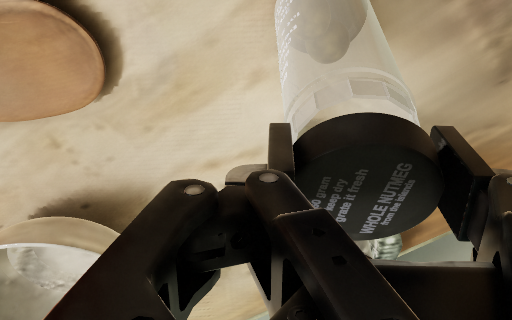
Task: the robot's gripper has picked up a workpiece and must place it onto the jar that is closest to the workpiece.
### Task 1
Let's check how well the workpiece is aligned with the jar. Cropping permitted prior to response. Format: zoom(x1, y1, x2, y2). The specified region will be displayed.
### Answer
zoom(220, 20, 460, 260)
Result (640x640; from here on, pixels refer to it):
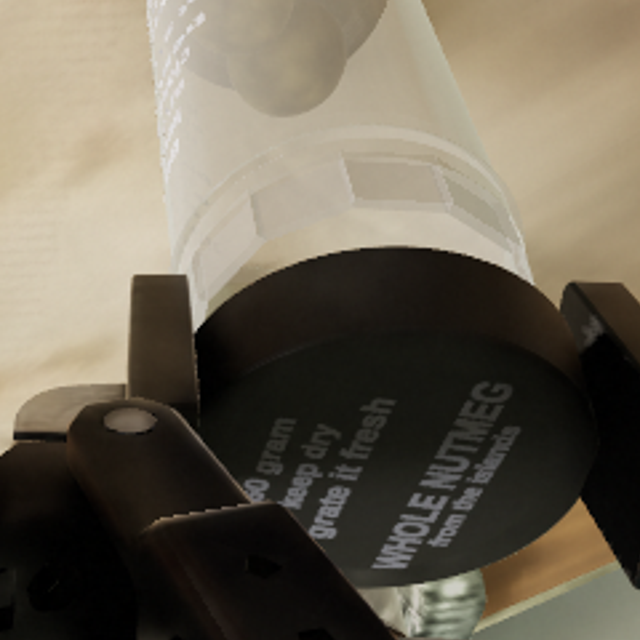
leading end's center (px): (371, 393)
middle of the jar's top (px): (361, 342)
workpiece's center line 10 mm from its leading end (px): (379, 454)
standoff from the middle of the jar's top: 3 mm
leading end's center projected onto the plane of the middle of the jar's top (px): (367, 377)
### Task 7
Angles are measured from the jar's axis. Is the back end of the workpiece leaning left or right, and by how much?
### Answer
Left, 6°
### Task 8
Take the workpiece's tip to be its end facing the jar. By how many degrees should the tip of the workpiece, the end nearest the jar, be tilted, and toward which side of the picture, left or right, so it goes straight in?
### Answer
6° to the left
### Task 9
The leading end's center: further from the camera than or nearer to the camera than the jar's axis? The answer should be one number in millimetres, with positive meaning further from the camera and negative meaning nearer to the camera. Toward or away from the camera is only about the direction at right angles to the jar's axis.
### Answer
6
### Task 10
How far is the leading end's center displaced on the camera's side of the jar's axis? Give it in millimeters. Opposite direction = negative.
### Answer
-6
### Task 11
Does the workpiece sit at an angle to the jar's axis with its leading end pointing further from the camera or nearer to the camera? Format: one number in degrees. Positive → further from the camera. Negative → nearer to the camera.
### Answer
-3
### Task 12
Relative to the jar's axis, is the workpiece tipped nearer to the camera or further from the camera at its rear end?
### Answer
further
